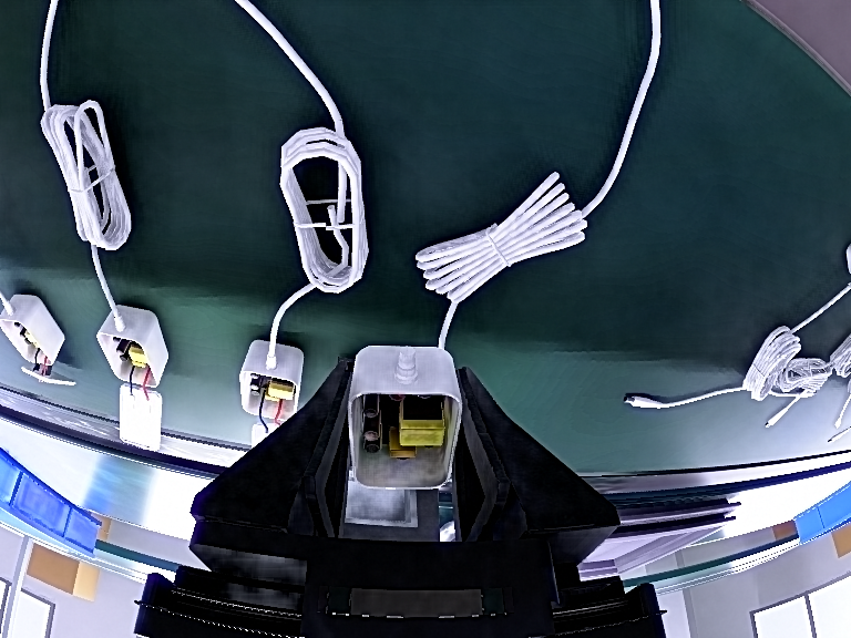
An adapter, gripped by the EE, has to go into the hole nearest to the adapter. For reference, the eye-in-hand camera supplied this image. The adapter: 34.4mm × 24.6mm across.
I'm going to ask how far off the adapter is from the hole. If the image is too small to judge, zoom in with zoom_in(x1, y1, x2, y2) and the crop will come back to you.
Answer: zoom_in(320, 290, 630, 600)
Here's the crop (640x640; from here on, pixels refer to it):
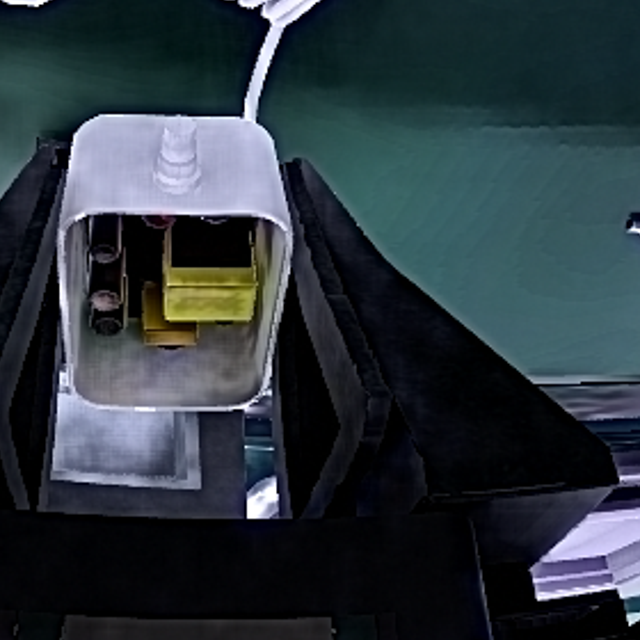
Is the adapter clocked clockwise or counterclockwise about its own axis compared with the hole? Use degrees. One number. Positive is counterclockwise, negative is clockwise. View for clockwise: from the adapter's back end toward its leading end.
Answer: 0
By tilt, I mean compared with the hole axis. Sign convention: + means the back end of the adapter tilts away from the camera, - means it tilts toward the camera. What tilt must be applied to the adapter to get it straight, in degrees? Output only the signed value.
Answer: -11
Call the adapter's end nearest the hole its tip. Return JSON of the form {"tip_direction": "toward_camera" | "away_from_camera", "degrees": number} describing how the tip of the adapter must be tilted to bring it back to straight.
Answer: {"tip_direction": "away_from_camera", "degrees": 11}
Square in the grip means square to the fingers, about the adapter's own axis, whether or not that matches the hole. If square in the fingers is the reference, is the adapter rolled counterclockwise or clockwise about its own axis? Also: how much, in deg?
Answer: 1° counterclockwise
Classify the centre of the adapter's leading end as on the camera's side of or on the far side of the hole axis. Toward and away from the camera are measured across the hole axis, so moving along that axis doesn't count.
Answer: camera's side
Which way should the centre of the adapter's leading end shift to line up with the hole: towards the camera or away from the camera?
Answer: away
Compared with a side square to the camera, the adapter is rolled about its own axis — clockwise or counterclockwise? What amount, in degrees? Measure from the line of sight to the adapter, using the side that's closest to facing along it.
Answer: 3° counterclockwise
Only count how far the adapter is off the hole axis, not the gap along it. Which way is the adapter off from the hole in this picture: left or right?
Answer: right
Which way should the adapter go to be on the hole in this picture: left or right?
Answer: left
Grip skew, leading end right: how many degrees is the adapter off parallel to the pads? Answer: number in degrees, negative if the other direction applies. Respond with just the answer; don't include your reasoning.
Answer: 0
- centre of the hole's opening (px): (114, 425)
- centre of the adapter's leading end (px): (165, 358)
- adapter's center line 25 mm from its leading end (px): (170, 266)
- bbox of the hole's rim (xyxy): [36, 369, 186, 479]
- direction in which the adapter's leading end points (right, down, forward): [-0.07, 0.84, 0.53]
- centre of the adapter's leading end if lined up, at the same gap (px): (150, 332)
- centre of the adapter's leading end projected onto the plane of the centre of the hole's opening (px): (126, 445)
